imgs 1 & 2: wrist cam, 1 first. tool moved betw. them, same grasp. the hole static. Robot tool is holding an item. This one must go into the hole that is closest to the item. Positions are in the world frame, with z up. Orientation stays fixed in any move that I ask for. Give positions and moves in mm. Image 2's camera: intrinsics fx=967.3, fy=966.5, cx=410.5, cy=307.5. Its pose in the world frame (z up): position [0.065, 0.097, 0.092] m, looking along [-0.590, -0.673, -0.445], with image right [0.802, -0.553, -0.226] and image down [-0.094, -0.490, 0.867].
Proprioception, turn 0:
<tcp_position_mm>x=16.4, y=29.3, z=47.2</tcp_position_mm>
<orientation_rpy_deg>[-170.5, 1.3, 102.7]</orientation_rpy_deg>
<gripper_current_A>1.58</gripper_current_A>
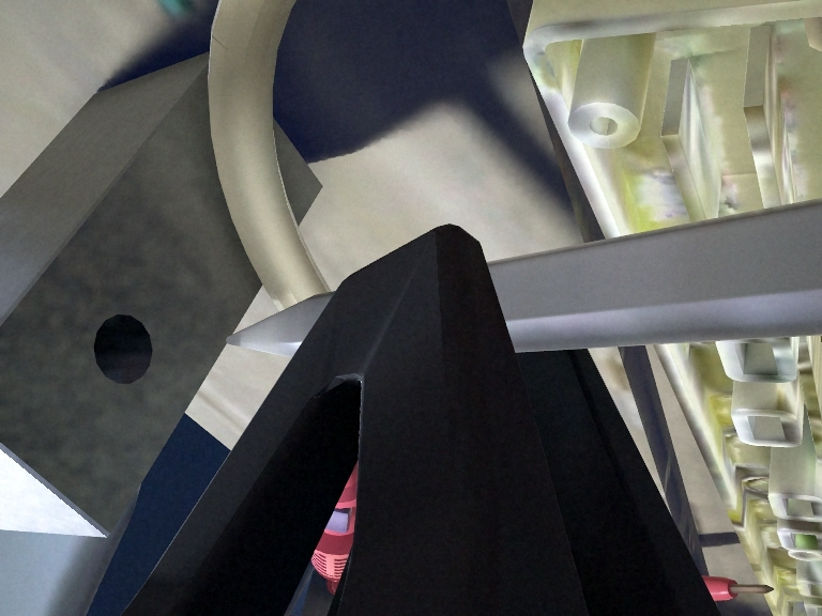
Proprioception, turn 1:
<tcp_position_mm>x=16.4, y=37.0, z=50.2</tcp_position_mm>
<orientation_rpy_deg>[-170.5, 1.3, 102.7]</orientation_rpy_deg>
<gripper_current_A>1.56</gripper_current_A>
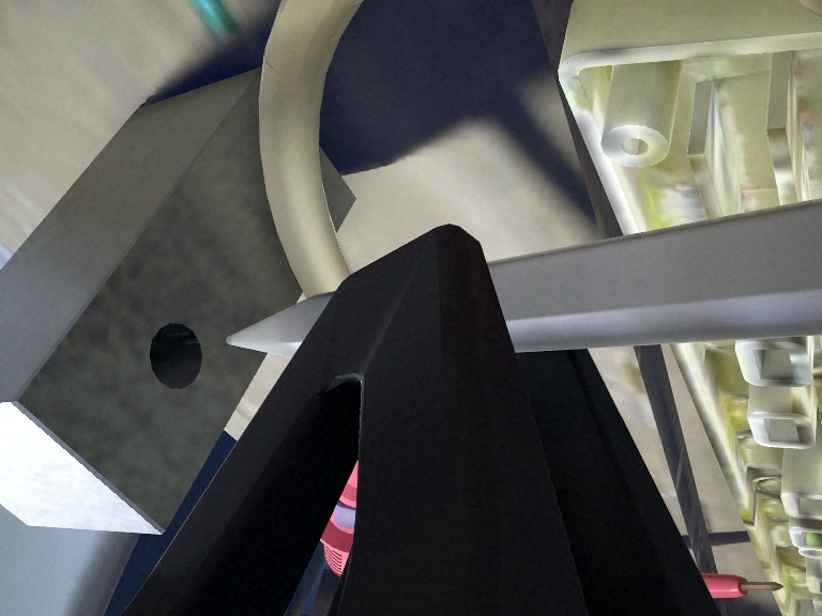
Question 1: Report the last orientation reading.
[-170.5, 1.3, 102.7]

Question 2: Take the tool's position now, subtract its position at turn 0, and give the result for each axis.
x=0.0, y=7.7, z=3.0
